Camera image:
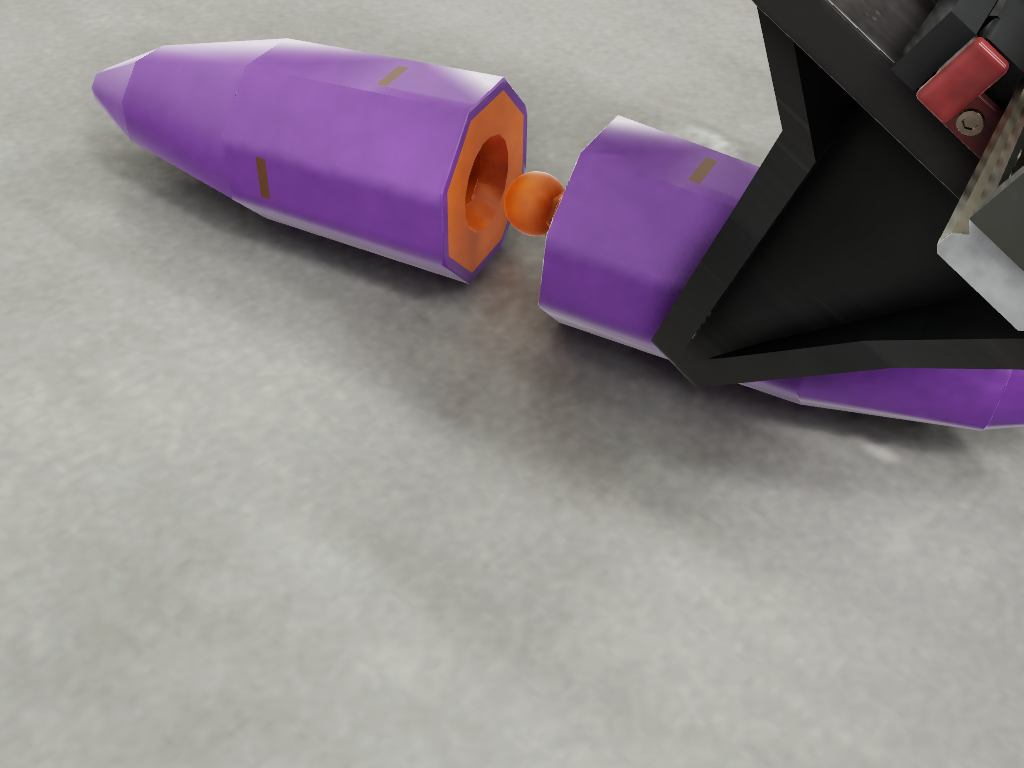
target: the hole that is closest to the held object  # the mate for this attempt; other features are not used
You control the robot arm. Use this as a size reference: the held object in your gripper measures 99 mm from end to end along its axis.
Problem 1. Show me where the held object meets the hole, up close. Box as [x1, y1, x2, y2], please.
[380, 0, 740, 360]
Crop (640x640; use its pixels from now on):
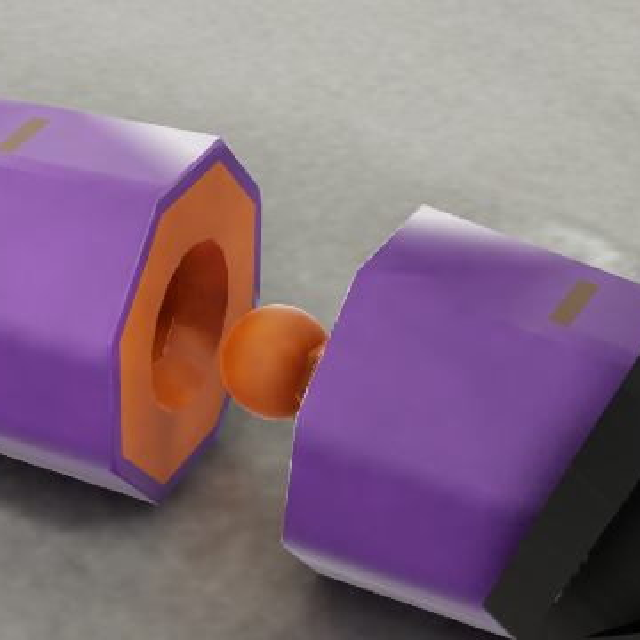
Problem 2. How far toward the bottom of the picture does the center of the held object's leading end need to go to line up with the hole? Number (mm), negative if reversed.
-0.9
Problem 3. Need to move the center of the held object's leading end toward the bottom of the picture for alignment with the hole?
No
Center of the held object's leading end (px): (227, 344)
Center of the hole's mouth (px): (189, 325)
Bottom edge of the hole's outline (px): (168, 408)
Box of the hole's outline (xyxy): [152, 242, 225, 407]
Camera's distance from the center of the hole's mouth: 21.6 cm
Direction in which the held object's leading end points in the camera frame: [-0.88, -0.36, 0.30]
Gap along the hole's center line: 4.9 mm
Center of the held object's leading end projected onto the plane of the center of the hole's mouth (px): (182, 332)
